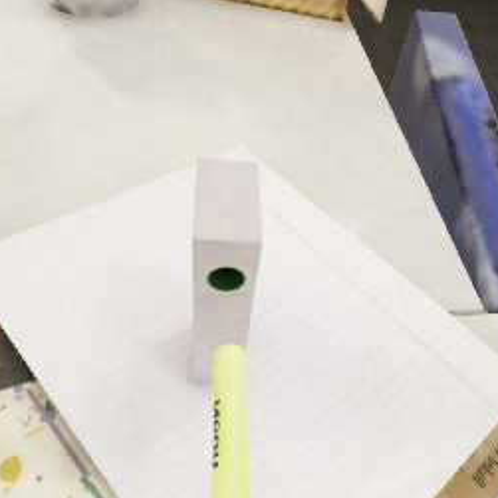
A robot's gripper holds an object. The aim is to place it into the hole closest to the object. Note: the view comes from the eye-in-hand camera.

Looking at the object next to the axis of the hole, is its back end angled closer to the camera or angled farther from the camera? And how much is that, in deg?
0°
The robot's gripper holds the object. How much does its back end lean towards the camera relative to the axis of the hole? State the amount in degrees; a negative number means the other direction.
0
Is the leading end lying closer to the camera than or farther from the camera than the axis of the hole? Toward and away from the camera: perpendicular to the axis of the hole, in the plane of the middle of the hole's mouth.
farther
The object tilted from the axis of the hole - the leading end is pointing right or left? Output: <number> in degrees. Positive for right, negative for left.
0
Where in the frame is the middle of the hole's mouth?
[226, 279]
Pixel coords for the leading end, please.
[229, 349]
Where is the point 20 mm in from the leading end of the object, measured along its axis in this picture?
[229, 401]
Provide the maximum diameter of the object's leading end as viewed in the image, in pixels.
30
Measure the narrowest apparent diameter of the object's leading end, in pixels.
16
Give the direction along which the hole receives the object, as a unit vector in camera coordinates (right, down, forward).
[-0.09, -0.81, 0.58]
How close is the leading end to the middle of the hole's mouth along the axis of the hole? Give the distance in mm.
29 mm
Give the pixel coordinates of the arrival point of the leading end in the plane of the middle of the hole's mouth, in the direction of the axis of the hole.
[229, 286]
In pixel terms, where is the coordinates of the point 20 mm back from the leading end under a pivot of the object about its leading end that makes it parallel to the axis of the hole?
[229, 401]
